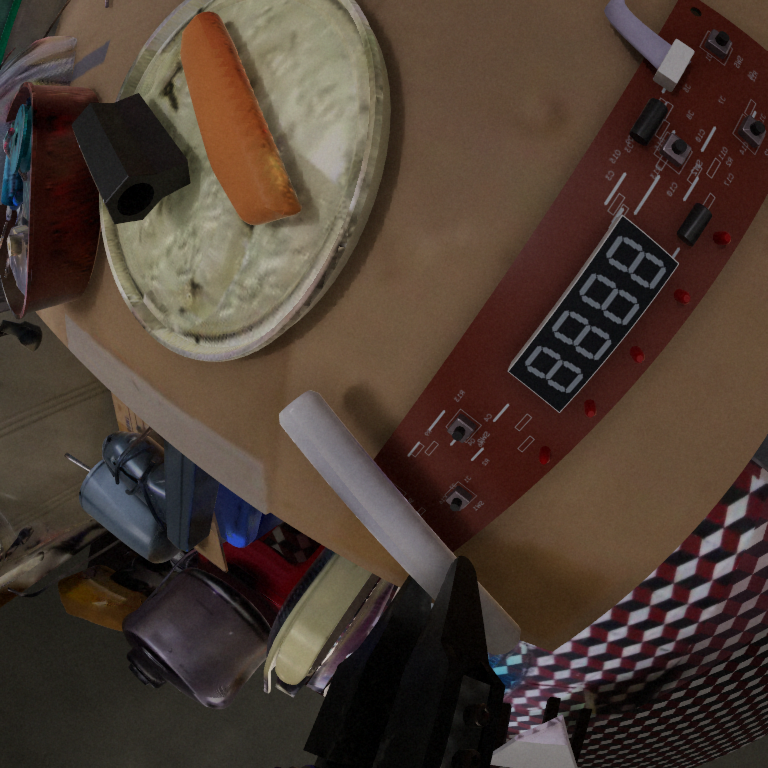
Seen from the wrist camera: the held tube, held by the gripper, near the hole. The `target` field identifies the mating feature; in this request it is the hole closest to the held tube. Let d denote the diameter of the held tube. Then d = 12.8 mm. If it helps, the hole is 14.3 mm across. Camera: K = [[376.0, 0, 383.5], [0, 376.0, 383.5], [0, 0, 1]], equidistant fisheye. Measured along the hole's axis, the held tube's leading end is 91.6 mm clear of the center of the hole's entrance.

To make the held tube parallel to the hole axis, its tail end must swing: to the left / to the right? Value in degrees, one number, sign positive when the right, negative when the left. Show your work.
Leading end at (294, 402)
50 mm back along its center line: (413, 544)
If it were straight, that would be at (412, 546)
The difference has a component of 2.0 px to the right
At about 3.65 px/mm, that's 2.0 / 3.65 = 0.5 mm
Its tail end leans asin(0.5 / 50) = 1° that way, so its leading end points to the left
=> -1
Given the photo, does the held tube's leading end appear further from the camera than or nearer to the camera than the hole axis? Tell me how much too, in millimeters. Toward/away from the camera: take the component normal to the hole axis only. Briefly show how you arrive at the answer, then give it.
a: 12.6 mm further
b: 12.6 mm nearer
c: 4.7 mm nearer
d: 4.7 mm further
Leading end at (294, 402), hole at (135, 199)
Gap along the axis ≈ 91.6 mm
Pushed straight in, it lands at (145, 182)
Its miss has a component of 8.9 px nearer to the camera
Scale that way ≈ 1.91 px/mm
Offset = 8.9 / 1.91 = 4.7 mm
=> c
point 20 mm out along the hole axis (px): (156, 235)
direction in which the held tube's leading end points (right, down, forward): [-0.62, -0.78, -0.01]
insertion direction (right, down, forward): [-0.62, -0.79, 0.00]
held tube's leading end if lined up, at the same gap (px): (278, 416)
